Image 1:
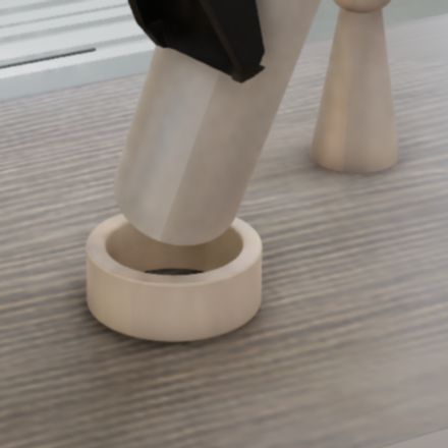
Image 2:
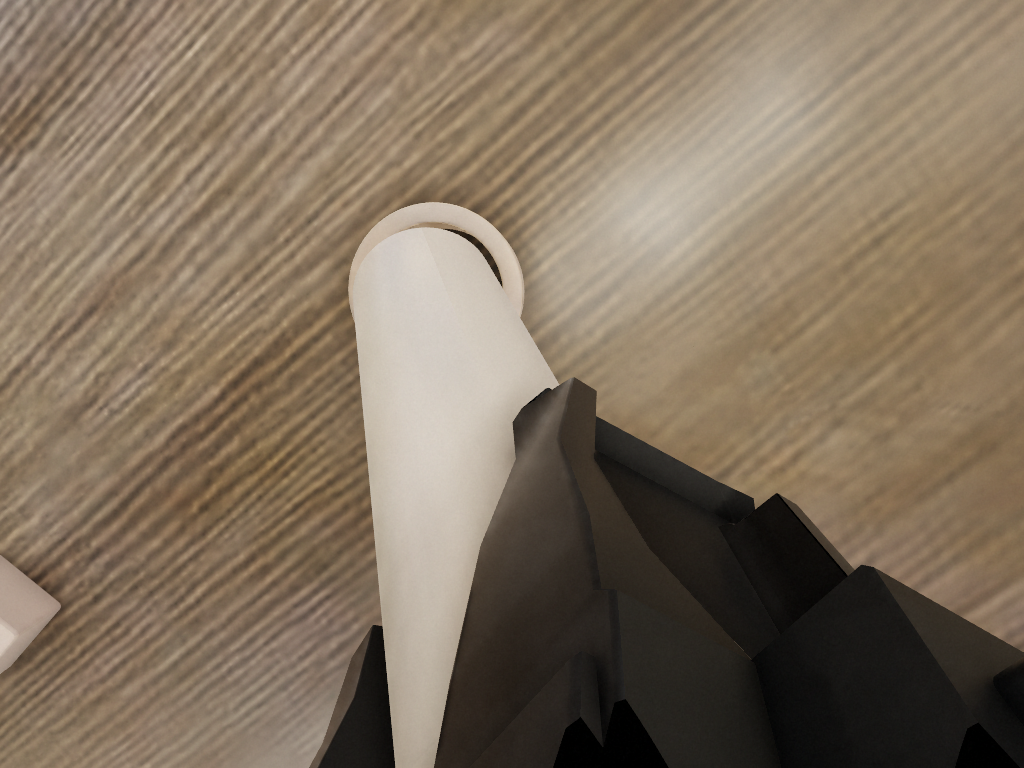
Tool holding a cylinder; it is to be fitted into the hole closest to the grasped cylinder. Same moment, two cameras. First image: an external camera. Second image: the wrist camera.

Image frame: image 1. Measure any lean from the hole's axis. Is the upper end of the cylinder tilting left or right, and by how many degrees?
Right, 12 degrees

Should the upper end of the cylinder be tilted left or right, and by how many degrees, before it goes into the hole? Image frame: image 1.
Left, 12 degrees

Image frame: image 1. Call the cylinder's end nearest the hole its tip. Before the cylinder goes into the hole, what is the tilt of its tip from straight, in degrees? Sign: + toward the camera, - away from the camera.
-29°
